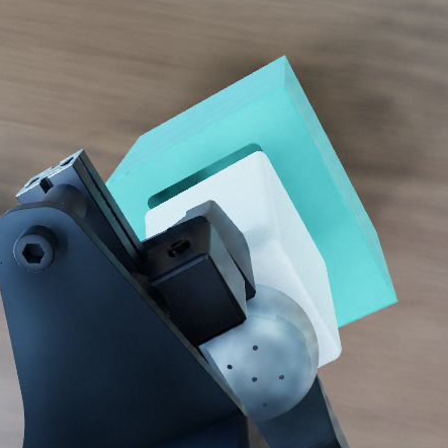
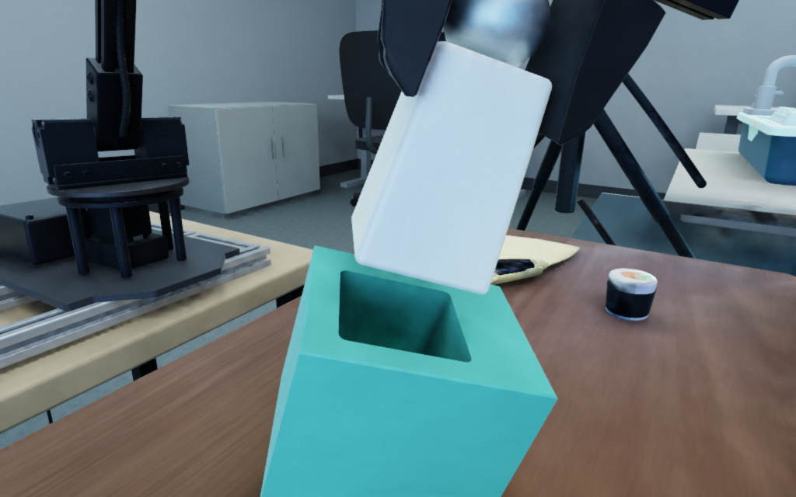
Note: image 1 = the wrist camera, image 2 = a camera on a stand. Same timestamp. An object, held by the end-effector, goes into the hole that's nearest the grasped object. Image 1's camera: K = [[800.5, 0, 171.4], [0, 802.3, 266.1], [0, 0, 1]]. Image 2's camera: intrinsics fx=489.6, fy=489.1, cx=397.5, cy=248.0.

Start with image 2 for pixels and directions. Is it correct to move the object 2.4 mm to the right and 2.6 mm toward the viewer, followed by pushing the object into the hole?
No. Swing the object's tail end 6° toward the viewer, pivoting on its leading end. Then make that move, and push it straight in.
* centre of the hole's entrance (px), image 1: (231, 227)
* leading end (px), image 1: (235, 239)
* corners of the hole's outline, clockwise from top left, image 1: (144, 199), (256, 139), (319, 255), (209, 307)
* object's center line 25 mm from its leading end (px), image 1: (240, 275)
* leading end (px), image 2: (413, 255)
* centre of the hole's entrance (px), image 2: (401, 312)
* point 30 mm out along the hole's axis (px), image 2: (433, 223)
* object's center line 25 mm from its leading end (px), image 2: (443, 173)
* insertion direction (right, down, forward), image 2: [-0.29, 0.86, 0.42]
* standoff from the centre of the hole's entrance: 17.8 mm
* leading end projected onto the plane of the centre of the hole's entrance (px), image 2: (395, 305)
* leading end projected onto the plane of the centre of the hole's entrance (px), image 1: (239, 217)
